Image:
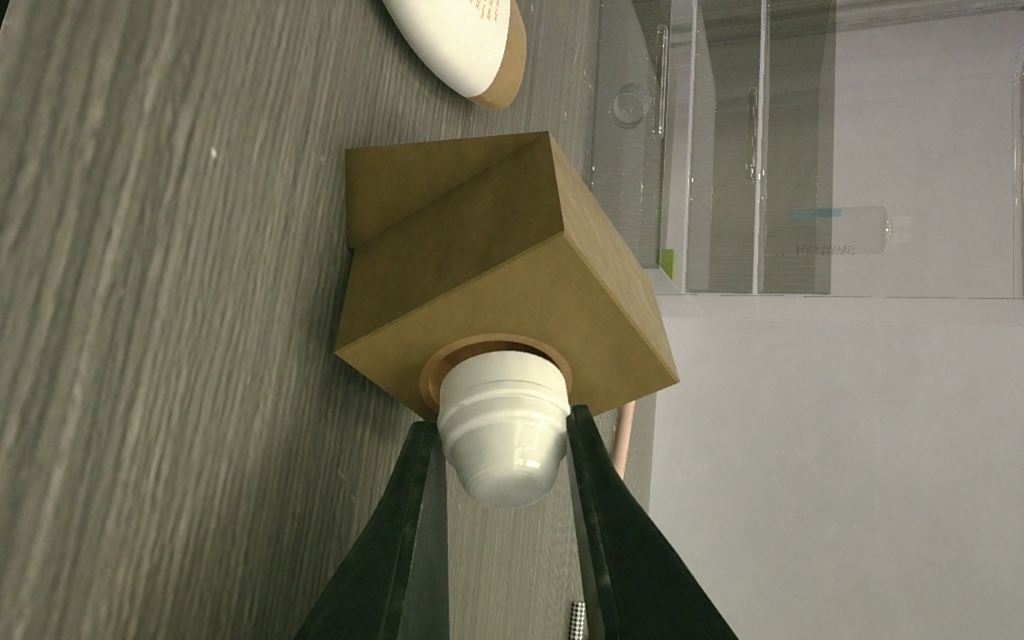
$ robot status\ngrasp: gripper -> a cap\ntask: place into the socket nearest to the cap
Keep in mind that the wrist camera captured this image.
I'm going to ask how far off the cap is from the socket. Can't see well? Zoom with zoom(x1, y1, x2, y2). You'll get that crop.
zoom(350, 220, 650, 520)
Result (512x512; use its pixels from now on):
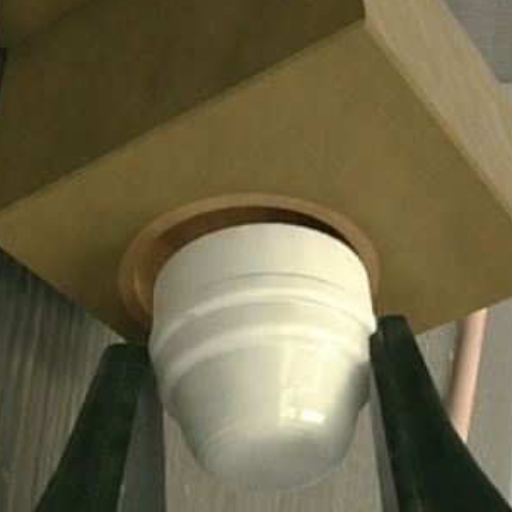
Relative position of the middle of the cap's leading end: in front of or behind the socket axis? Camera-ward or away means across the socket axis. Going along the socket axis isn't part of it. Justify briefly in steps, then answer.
Leading end at (261, 292), socket at (249, 282)
Gap along the axis ≈ 3.6 mm
Pushed straight in, it lands at (260, 274)
Its miss has a component of 7.7 px toward the viewer
Scale that way ≈ 3.91 px/mm
Offset = 7.7 / 3.91 = 2.0 mm
So: In front
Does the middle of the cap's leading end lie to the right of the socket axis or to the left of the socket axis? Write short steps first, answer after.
Leading end at (261, 292), socket at (249, 282)
Gap along the axis ≈ 3.6 mm
Pushed straight in, it lands at (260, 274)
Its miss has a component of 11.5 px to the right
Scale that way ≈ 6.22 px/mm
Offset = 11.5 / 6.22 = 1.8 mm
So: Right
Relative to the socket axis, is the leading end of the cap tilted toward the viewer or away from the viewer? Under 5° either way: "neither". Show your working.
If it were straight, the cap would be seen about 52° from end-on
It's seen about 53° from end-on
Its tail end leans 53 - 52 = 1° away from the viewer, so its leading end points toward the viewer
So: neither
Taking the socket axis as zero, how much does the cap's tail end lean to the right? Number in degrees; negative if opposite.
1
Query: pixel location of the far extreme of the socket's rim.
(252, 349)
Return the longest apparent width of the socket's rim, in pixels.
229
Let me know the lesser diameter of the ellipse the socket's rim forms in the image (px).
144
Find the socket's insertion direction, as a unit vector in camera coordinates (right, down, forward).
[-0.04, -0.71, 0.70]
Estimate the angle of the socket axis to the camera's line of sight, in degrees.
51
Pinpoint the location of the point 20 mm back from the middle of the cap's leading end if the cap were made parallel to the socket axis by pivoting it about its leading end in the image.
(265, 401)
